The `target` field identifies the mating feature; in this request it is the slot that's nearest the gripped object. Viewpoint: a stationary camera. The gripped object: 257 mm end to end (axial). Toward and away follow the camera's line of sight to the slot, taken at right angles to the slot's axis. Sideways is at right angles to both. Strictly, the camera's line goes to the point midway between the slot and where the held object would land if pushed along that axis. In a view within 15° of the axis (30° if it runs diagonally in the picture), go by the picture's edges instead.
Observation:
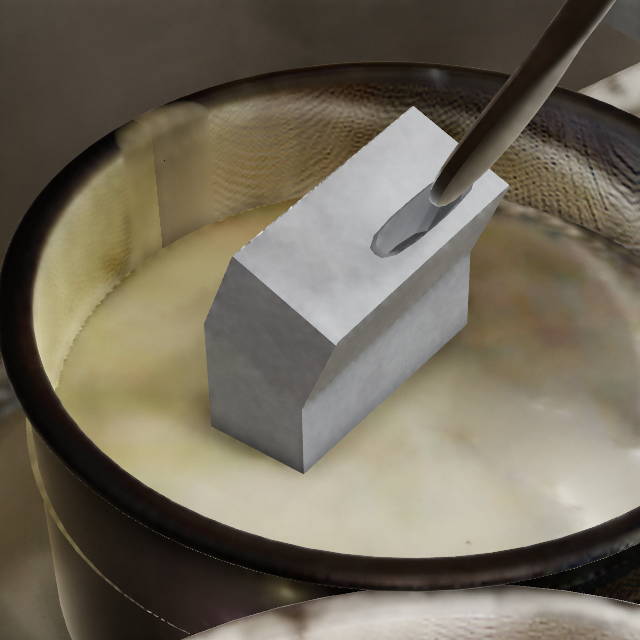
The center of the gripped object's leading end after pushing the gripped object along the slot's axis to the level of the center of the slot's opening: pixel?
(418, 250)

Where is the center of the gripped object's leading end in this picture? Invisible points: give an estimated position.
(450, 192)

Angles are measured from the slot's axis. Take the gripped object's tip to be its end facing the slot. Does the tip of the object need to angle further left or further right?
Further right

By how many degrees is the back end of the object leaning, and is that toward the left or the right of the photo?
5°, toward the right.

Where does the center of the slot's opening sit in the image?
(423, 212)

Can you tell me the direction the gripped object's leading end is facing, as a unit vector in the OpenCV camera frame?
[-0.35, 0.48, 0.80]

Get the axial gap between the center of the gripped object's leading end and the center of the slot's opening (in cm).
2.63 cm

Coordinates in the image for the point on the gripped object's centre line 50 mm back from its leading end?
(534, 79)

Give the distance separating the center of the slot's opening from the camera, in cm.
51.5 cm

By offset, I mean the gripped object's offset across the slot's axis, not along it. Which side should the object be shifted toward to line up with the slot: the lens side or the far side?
the far side

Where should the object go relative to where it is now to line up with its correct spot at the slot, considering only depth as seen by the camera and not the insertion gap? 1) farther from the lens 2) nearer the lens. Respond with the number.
1
